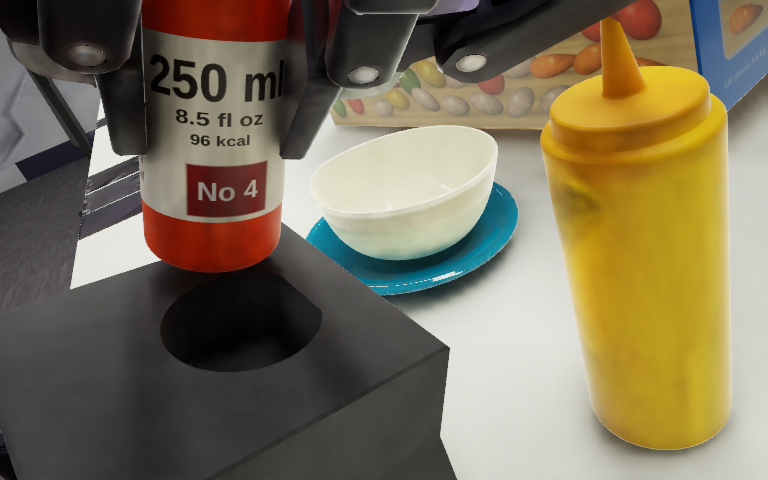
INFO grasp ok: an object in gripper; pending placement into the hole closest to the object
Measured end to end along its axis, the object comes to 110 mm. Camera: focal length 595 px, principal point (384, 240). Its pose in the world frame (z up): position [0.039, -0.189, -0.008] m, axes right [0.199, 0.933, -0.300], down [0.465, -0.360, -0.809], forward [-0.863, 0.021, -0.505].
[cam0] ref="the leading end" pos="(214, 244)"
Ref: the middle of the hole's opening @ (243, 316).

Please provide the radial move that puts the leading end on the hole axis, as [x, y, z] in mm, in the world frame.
[23.1, 6.0, -3.1]
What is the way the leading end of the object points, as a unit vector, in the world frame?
[-0.03, -0.43, -0.90]
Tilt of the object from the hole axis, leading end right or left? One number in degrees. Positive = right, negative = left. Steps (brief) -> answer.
Leading end at (214, 244)
50 mm back along its center line: (213, 40)
If it were straight, that would be at (187, 40)
The difference has a component of 25.6 px right
At about 4.9 px/mm, that's 25.6 / 4.9 = 5.2 mm
Its tail end leans asin(5.2 / 50) = 6° that way, so its leading end points left
Final answer: -6
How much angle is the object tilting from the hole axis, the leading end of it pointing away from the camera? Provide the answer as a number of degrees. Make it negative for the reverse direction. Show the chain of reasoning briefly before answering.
If it were straight, the object would be seen about 60° from end-on
It's seen about 60° from end-on
Its tail end leans 60 - 60 = 0°
Final answer: 0
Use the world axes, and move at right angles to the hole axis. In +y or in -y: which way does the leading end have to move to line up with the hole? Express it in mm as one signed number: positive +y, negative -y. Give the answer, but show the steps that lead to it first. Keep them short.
Move right ≈ 4.7 mm, along [-0.09, 0.94, -0.33]
Move away from the camera ≈ -23.7 mm, along [-1.00, -0.07, 0.07]
y: 4.7 × 0.94 + -23.7 × -0.07 = 6.1 mm
Final answer: 6.1
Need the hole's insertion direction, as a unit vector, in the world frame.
[-0.04, -0.33, -0.94]
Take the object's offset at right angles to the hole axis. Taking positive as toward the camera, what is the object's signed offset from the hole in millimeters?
-23.7 mm
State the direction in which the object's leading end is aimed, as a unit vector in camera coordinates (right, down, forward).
[-0.13, 0.87, 0.47]
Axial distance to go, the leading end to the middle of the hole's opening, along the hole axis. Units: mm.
6.2 mm
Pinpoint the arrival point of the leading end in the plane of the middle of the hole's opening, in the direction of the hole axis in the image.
(216, 264)
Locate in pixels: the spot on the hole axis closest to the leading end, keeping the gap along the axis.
(241, 294)
